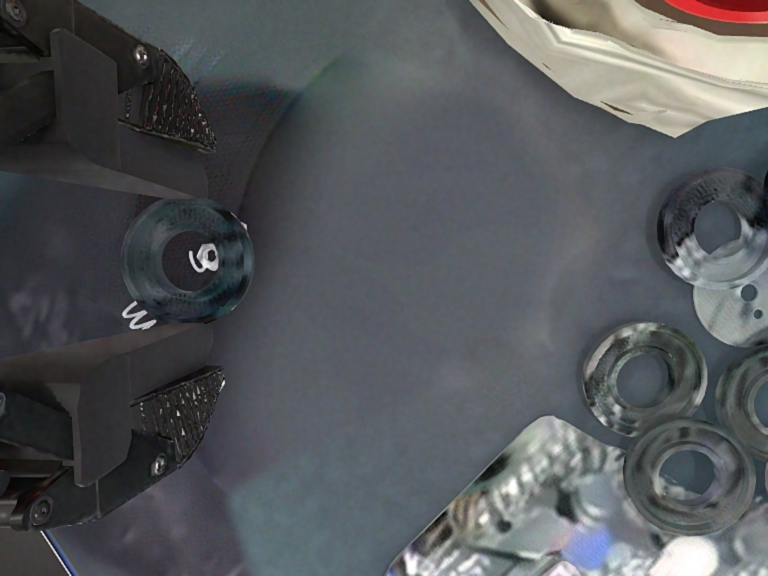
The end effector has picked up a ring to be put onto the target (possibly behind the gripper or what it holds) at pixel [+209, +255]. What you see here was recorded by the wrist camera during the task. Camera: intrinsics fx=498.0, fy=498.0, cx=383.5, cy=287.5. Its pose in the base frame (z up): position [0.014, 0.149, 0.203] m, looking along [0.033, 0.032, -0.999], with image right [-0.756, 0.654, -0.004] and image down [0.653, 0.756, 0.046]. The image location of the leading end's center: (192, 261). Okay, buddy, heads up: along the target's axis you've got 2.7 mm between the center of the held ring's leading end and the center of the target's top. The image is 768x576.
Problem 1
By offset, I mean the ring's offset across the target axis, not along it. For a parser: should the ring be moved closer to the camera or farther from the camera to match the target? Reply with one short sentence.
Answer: It should be moved closer to the camera.
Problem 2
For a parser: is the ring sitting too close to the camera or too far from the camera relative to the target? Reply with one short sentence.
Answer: It is too far from the camera.
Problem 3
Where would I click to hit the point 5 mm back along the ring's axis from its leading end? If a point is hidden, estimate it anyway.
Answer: (187, 261)
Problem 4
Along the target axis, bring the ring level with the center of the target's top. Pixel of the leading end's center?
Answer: (194, 261)
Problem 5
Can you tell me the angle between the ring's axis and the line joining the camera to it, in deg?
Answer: 20.8
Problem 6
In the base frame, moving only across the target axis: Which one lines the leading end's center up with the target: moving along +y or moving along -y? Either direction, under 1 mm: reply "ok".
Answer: +y
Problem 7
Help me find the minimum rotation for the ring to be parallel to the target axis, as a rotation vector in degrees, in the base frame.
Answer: [0, 1, 0]
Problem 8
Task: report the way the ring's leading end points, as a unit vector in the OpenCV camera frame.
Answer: [0.00, -0.04, 1.00]
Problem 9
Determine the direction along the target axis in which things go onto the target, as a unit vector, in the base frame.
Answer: [0.00, 0.00, -1.00]
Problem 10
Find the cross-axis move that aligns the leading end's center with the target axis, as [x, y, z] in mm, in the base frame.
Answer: [-5.7, 1.8, 0.0]
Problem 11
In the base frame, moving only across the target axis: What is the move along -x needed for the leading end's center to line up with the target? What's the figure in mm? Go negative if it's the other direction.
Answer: +6
